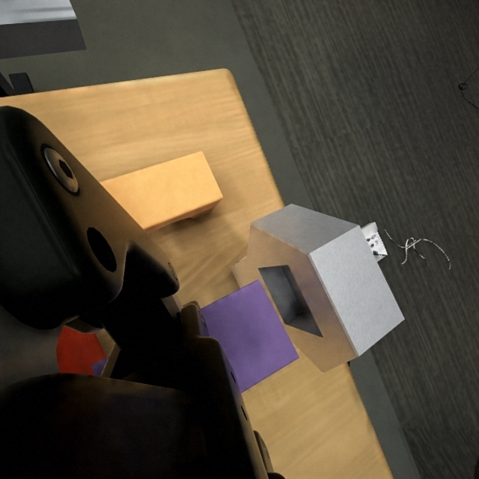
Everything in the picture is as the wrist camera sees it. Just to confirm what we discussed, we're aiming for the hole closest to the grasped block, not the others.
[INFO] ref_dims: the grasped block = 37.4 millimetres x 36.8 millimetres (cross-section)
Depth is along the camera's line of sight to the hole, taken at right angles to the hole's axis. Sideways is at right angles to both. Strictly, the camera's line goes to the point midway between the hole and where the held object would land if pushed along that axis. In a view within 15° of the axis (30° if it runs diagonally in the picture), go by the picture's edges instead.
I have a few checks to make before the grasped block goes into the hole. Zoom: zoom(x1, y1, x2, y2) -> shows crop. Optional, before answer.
zoom(170, 240, 370, 440)
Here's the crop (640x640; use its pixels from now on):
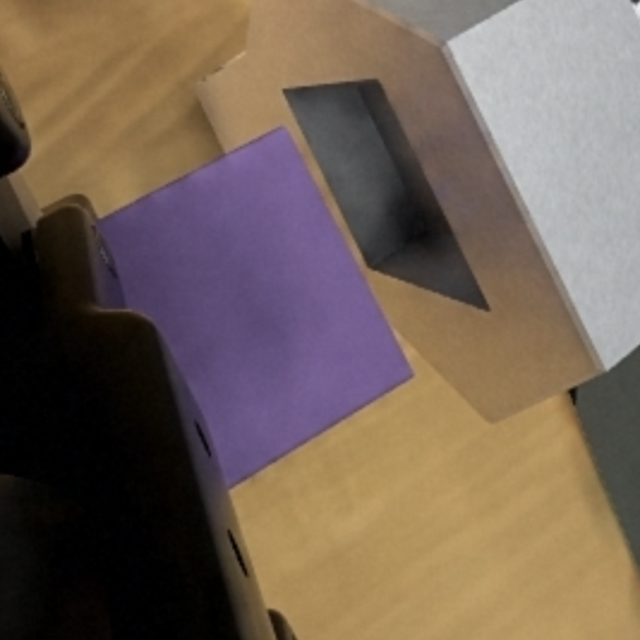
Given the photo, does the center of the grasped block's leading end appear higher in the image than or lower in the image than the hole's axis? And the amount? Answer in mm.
lower, 3.0 mm
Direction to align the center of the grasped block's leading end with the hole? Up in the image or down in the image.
up
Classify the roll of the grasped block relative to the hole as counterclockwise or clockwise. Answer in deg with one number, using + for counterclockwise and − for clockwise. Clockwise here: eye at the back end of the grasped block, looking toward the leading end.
11
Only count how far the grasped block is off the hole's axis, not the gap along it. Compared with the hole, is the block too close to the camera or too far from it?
Too close
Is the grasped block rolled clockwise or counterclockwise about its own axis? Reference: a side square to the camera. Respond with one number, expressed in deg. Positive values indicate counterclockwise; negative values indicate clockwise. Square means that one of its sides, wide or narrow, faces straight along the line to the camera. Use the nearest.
-7
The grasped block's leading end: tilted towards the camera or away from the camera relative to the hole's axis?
towards
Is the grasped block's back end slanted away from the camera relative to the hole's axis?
yes
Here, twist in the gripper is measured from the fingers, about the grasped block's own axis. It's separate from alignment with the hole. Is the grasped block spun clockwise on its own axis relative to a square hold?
no
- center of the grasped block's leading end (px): (318, 242)
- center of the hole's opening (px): (372, 186)
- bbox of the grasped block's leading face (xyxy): [249, 123, 416, 377]
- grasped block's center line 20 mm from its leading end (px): (205, 304)
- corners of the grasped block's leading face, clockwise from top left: (249, 145), (285, 123), (416, 377), (345, 336)
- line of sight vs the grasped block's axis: 80°
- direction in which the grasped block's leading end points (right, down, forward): [0.89, -0.42, 0.21]
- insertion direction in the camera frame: [0.85, -0.41, 0.33]
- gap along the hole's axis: 14.0 mm
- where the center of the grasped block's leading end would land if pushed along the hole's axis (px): (388, 198)
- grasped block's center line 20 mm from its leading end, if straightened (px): (210, 310)
